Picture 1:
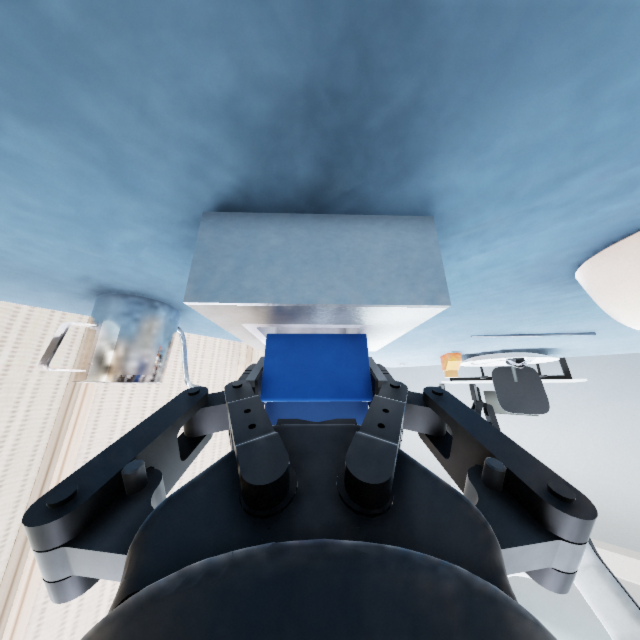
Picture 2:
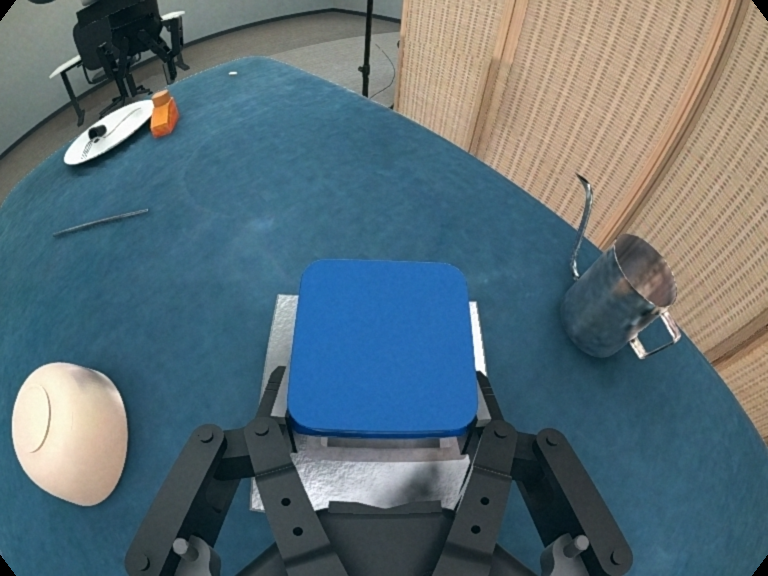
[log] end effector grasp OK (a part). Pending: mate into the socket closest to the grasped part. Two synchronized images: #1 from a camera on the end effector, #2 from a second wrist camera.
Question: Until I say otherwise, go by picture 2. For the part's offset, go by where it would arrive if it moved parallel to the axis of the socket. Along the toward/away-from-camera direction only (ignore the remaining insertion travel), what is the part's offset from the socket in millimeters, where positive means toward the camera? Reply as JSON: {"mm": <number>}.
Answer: {"mm": -2.8}

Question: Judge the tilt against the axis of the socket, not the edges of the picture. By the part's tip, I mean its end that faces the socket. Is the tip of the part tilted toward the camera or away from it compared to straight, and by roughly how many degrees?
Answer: Away from the camera, 5°

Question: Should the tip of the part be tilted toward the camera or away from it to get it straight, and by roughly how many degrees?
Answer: Toward the camera, 5°

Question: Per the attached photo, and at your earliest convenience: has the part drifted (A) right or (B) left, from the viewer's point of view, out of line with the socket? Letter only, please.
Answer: B

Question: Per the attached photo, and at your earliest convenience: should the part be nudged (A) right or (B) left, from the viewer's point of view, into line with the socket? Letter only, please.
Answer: A
